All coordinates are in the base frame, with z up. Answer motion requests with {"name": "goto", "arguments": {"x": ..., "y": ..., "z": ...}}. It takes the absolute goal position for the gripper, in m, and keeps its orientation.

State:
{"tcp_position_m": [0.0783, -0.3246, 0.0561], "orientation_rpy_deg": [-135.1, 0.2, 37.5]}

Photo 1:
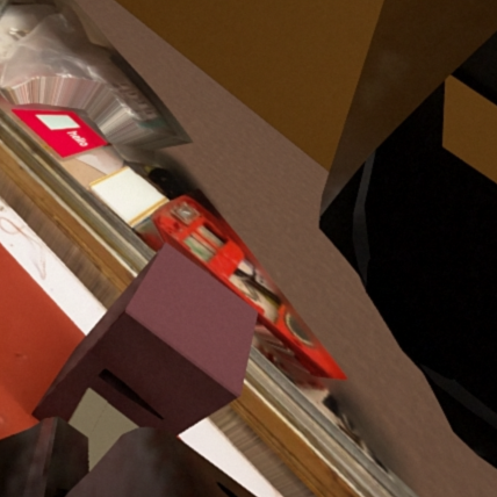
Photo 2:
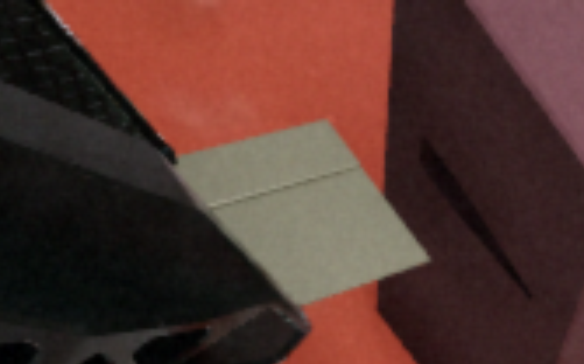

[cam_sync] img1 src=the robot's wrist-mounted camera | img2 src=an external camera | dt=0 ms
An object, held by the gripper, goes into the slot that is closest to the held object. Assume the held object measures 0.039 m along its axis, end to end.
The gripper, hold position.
{"name": "goto", "arguments": {"x": 0.0783, "y": -0.3246, "z": 0.0561}}
